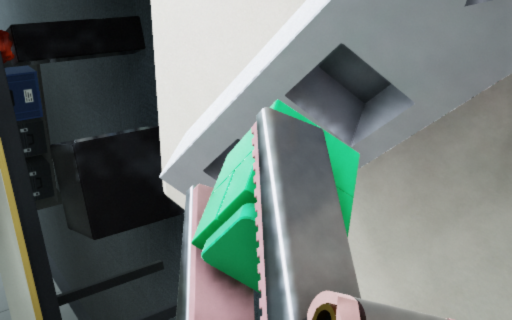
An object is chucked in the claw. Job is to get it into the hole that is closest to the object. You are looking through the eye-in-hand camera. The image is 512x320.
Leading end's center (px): [290, 154]
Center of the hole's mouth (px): [346, 99]
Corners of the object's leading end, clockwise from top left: [277, 98], [360, 154], [302, 203], [226, 155]
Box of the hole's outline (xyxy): [284, 42, 415, 147]
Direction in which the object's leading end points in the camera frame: [0.23, -0.67, 0.71]
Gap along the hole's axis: 29.1 mm
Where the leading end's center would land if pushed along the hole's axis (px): [313, 98]

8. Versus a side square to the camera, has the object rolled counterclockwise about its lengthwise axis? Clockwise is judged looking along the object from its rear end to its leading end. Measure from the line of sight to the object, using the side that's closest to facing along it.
No

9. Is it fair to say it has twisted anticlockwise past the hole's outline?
Yes

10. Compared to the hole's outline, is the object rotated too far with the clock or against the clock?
against

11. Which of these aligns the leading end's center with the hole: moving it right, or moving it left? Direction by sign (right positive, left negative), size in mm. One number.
+11.0

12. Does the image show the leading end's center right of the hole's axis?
No

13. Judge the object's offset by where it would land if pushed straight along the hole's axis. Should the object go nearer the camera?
Yes

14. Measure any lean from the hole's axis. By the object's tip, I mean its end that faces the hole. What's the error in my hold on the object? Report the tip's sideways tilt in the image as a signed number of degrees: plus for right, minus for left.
-5°

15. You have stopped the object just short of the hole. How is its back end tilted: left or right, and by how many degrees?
Right, 5°

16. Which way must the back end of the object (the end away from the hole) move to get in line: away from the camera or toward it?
Away from the camera

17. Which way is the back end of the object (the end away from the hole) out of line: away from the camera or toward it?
Toward it
